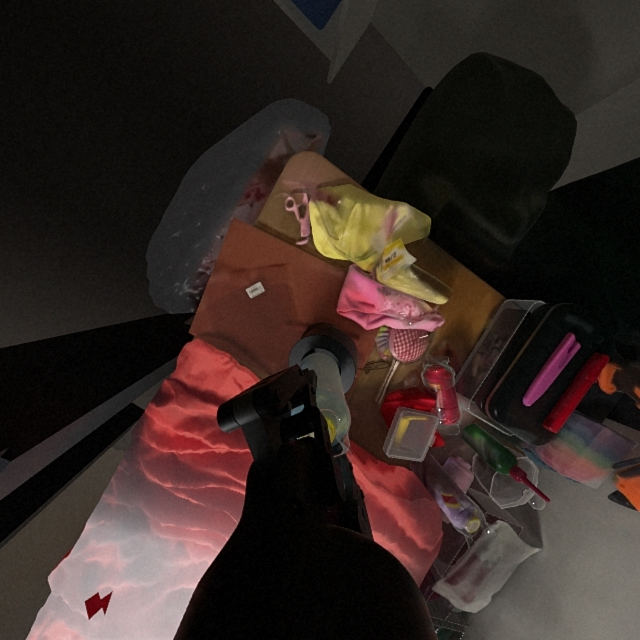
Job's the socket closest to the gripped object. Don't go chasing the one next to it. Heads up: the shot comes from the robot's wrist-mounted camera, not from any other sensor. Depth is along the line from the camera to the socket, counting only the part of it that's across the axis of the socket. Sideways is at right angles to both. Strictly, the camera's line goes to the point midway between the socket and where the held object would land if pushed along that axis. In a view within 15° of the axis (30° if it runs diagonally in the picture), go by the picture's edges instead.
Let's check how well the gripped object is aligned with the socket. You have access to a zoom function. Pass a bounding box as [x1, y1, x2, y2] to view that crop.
[240, 320, 370, 450]
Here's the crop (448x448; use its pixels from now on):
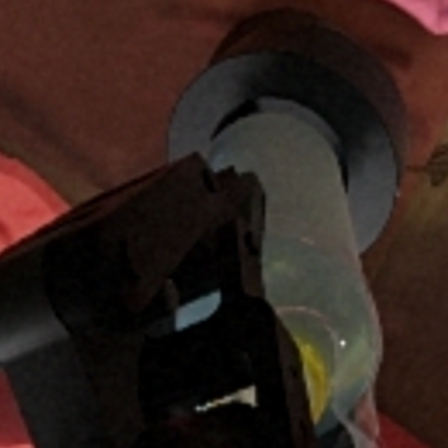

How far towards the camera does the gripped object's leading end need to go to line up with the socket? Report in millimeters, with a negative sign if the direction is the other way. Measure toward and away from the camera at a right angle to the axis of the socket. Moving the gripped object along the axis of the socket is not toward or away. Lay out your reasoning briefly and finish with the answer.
Leading end at (269, 177), socket at (276, 167)
Gap along the axis ≈ 8.9 mm
Pushed straight in, it lands at (276, 166)
Its miss has a component of 0.2 px towards the camera
Scale that way ≈ 2.19 px/mm
Offset = 0.2 / 2.19 = 0.1 mm
=> -0.1

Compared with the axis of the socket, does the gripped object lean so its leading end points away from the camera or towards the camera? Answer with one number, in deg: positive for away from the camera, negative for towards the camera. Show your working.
Leading end at (269, 177)
50 mm back along its center line: (269, 237)
If it were straight, that would be at (222, 249)
The difference has a component of 31.2 px towards the camera
At about 2.63 px/mm, that's 31.2 / 2.63 = 11.9 mm
Its rear end leans asin(11.9 / 50) = 14° that way, so its leading end points away from the camera
=> 14

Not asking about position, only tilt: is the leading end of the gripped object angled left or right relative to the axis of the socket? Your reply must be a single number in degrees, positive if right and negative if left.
-12

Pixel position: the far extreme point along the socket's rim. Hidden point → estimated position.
(243, 218)

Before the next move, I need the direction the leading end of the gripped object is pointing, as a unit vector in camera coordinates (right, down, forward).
[-0.01, -0.13, 0.99]

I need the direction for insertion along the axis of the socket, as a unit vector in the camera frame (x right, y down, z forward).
[0.29, -0.22, 0.93]
